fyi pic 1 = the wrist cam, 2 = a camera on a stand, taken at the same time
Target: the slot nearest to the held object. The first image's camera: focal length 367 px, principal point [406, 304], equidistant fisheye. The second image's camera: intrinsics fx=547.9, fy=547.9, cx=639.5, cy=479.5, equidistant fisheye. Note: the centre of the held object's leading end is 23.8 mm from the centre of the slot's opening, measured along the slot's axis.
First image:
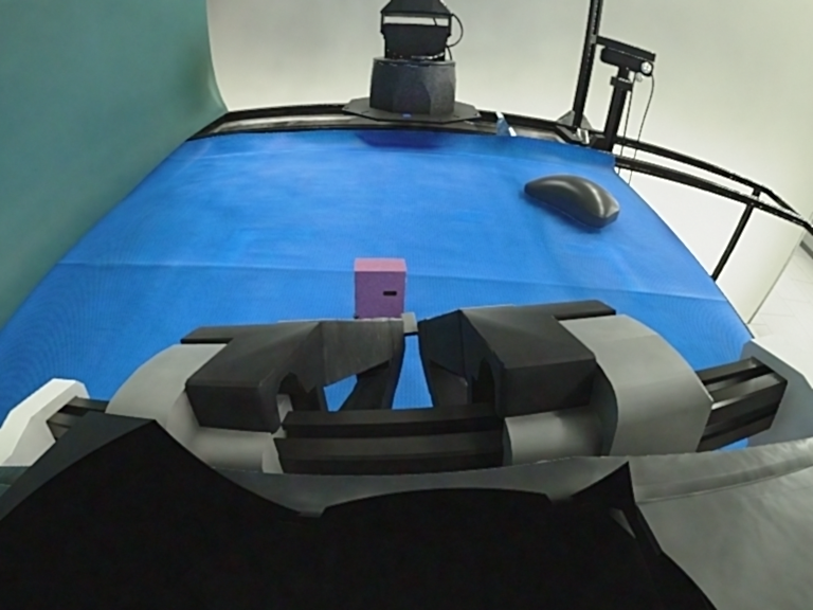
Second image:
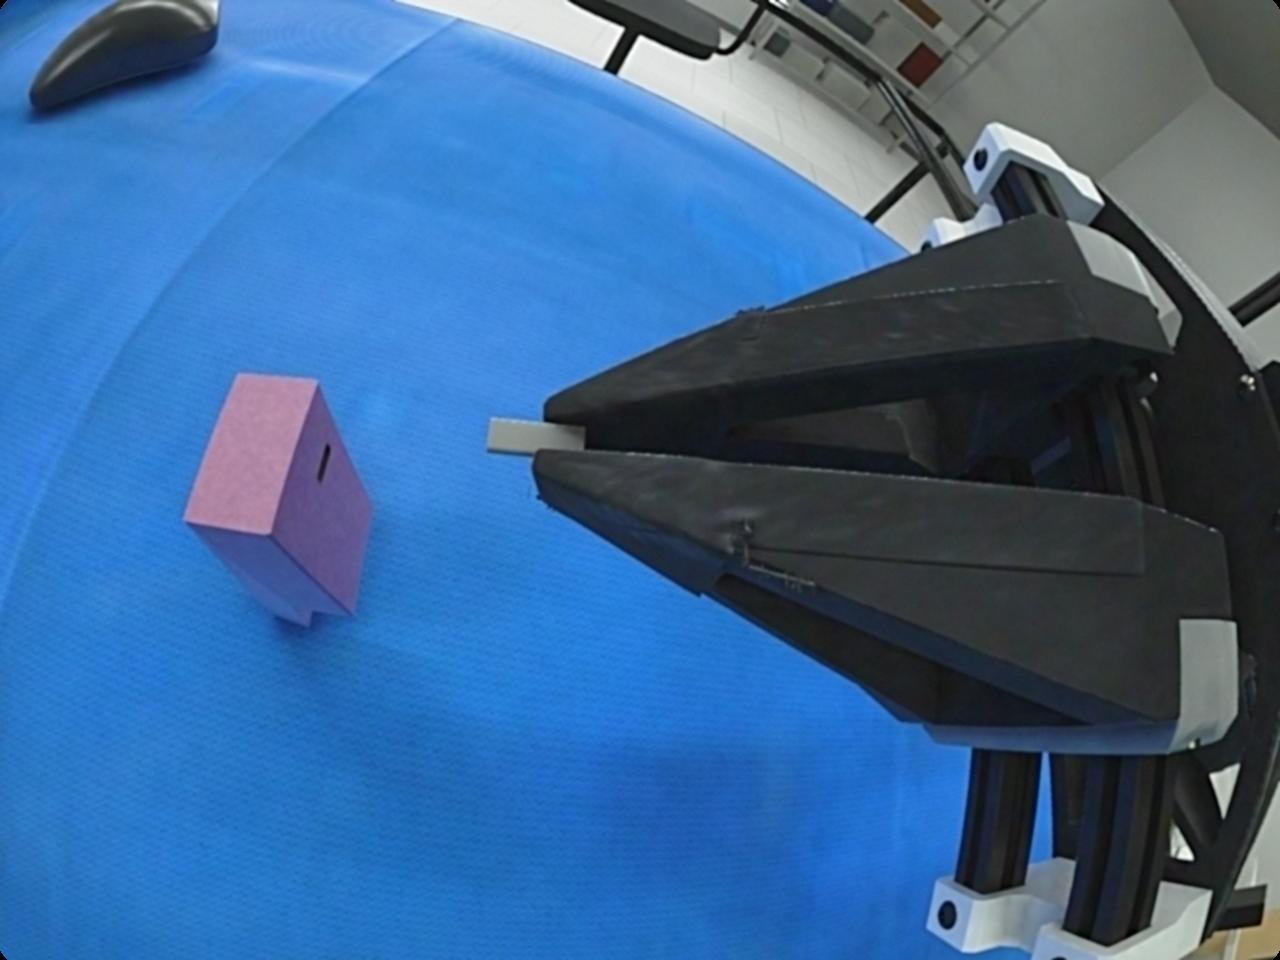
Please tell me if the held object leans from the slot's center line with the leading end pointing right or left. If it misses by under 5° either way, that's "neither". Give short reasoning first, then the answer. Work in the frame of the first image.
Leading end at [407, 314]
10 mm back along its center line: [410, 329]
If it were straight, that would be at [409, 329]
The difference has a component of 0.3 px right
At about 2.89 px/mm, that's 0.3 / 2.89 = 0.1 mm
Its tail end leans asin(0.1 / 10) = 1° that way, so its leading end points left
Answer: neither
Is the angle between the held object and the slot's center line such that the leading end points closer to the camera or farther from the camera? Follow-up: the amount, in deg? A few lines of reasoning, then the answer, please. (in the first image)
If it were straight, the held object would be seen about 32° from end-on
It's seen about 30° from end-on
Its tail end leans 32 - 30 = 2° closer to the camera, so its leading end points farther from the camera
Answer: 2° farther
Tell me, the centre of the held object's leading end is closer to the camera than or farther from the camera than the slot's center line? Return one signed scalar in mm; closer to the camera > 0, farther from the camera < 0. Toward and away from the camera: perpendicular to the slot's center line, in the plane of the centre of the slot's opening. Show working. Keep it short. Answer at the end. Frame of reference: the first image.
The first image: leading end at [407, 314], slot at [389, 293]
The second image: leading end at [489, 435], slot at [324, 463]
Let g be the gap along the axis, d the offset away from the first image's camera, and s the offset to the right in the first image
s ≈ 5.7 mm
In the first image it looks 8.5 mm out along the axis: 0.47 g + 0.88 d - 0.03 s = 8.5
In the second image it looks 21.8 mm out along the axis: 0.93 g + 0.35 d + 0.11 s = 21.8
Solving: g = 23.9 mm, d = -2.9 mm
Answer: 2.9
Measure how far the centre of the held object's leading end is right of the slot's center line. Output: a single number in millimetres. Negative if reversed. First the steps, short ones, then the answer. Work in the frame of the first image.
Leading end at [407, 314], slot at [389, 293]
Gap along the axis ≈ 23.8 mm
Pushed straight in, it lands at [402, 285]
Its miss has a component of 13.4 px right
Scale that way ≈ 2.34 px/mm
Offset = 13.4 / 2.34 = 5.7 mm
Answer: 5.7
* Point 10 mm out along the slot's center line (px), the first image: [391, 305]
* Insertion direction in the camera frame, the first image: [-0.09, -0.50, 0.86]
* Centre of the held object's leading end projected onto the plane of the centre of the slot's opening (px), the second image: [327, 418]
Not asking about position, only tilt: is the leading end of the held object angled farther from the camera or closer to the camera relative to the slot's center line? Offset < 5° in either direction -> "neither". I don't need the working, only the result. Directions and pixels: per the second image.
neither
